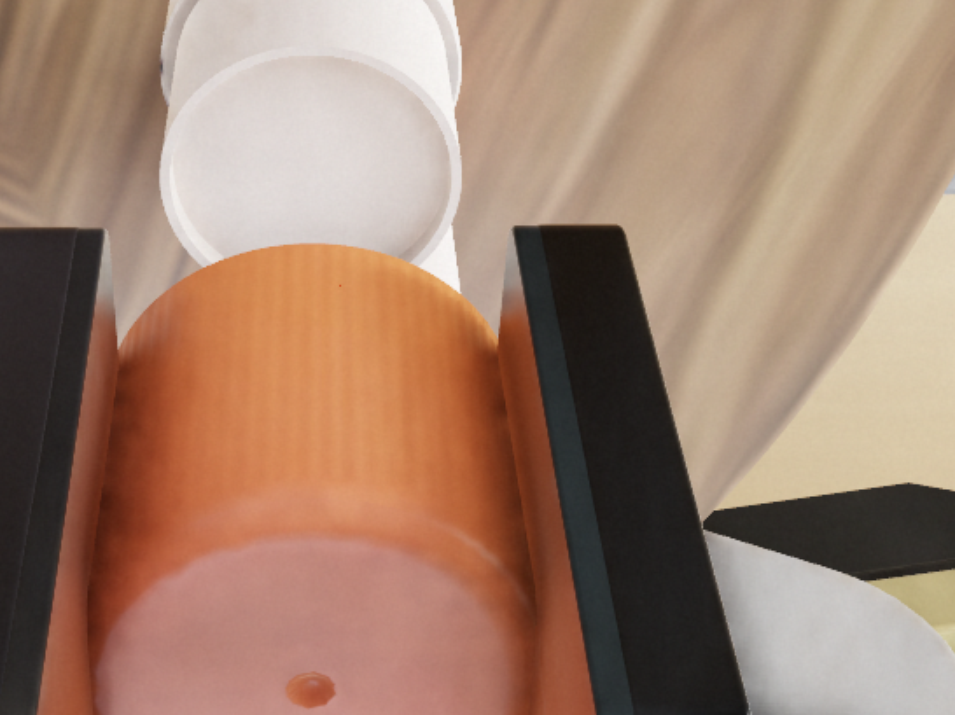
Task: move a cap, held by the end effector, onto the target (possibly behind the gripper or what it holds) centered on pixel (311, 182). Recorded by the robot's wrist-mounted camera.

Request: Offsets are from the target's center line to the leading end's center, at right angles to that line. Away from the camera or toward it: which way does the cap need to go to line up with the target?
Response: toward
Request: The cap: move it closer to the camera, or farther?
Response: Closer
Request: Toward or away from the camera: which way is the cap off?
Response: Away from the camera
